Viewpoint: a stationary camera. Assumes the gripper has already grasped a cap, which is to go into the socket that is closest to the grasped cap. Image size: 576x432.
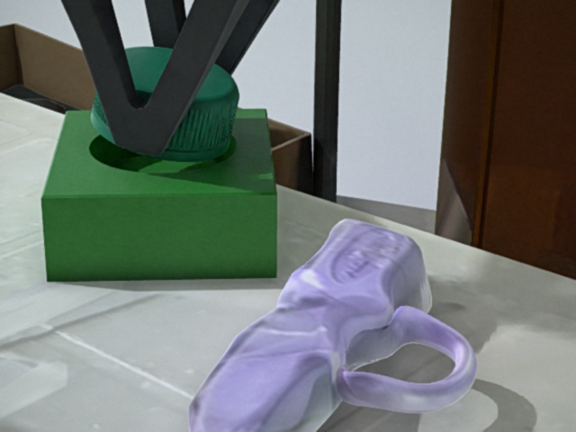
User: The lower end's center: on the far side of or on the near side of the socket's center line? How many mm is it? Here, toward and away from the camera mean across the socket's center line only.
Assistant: 0 mm
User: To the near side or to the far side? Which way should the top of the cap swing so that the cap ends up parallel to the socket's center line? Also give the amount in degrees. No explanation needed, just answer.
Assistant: far side, 5°
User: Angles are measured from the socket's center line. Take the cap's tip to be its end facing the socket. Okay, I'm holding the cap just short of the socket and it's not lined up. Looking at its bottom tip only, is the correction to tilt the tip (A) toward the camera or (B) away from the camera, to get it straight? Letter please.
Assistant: A
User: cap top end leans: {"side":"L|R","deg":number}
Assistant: {"side":"R","deg":13}
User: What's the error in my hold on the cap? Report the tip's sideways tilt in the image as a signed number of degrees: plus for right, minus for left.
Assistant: -13°
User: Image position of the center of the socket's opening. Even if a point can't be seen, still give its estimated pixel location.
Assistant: [163, 145]
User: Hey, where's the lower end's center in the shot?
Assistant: [160, 128]
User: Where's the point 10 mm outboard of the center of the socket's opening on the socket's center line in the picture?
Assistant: [162, 114]
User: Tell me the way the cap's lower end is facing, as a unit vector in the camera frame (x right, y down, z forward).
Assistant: [-0.23, 0.86, 0.45]
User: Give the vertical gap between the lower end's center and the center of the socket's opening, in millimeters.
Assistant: 5 mm
